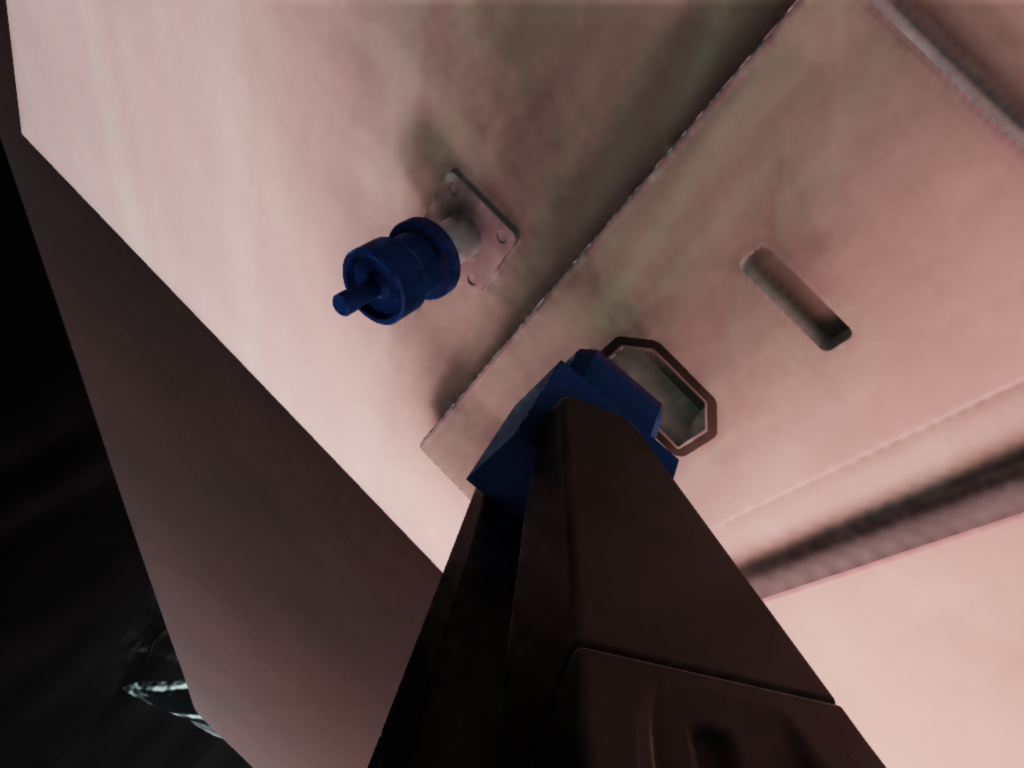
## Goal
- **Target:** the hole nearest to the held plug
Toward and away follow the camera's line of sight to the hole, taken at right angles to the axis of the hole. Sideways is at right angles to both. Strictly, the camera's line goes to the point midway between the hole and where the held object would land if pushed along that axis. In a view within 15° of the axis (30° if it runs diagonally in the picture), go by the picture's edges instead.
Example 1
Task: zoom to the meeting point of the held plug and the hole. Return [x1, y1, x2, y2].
[470, 220, 800, 550]
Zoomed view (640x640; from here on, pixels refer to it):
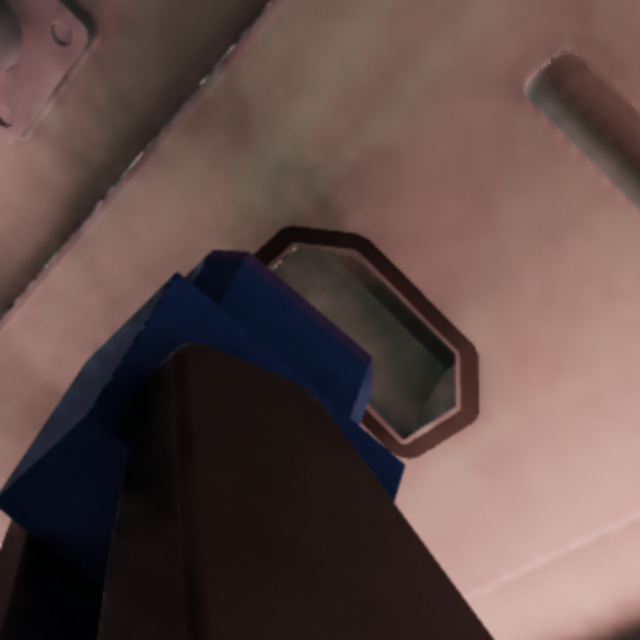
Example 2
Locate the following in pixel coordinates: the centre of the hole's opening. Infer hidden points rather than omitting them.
[364, 335]
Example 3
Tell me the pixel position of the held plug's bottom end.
[278, 331]
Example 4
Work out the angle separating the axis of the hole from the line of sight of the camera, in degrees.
38°
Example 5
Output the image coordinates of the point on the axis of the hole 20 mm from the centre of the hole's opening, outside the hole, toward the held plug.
[261, 472]
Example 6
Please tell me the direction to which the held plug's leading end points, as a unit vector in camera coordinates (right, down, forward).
[0.39, -0.55, 0.74]
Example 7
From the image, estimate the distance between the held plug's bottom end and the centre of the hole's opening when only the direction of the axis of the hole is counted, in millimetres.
9 mm
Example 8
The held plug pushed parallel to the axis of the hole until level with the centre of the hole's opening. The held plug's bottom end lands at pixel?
[324, 277]
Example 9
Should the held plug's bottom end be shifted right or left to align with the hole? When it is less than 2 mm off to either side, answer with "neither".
right
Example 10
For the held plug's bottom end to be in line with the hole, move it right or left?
right
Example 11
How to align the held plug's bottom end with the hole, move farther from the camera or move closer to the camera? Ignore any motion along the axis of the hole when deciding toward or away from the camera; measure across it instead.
farther
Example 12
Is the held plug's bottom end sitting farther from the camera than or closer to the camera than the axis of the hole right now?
closer
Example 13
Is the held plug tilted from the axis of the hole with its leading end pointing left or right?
left
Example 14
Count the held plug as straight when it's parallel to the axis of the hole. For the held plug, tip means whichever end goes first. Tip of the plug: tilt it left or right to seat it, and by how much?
Right by 9°
